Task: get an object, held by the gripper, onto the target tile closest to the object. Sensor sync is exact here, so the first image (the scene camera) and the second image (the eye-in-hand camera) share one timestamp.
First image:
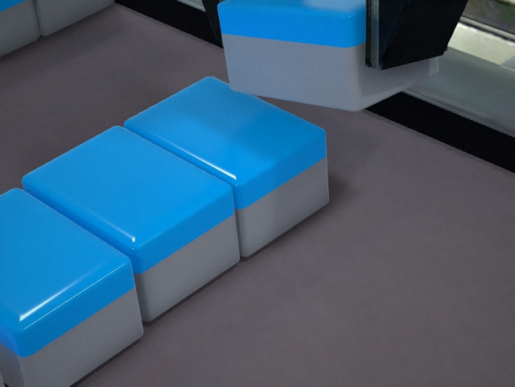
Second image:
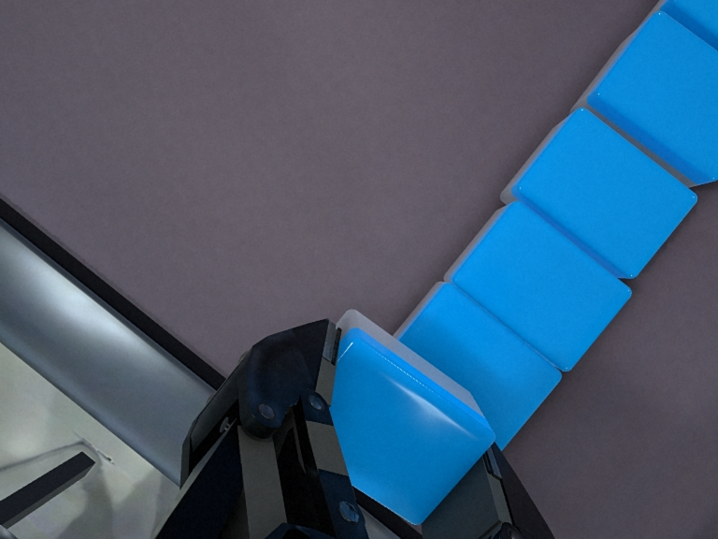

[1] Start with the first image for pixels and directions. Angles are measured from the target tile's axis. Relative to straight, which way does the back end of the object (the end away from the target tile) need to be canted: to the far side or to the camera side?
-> Camera side
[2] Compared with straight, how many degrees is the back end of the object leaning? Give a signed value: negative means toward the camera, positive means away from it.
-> +14.1°
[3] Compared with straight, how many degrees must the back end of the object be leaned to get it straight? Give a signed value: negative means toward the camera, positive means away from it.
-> -14.1°
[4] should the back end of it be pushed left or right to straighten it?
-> right
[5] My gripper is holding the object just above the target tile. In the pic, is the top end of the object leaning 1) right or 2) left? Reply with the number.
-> 2
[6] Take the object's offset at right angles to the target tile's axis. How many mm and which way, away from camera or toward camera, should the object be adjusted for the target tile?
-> 1 mm toward the camera.
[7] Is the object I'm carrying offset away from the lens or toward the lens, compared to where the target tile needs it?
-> It's offset away from the lens.
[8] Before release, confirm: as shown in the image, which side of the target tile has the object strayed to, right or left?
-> Right
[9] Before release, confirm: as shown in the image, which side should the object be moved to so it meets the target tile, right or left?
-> Left
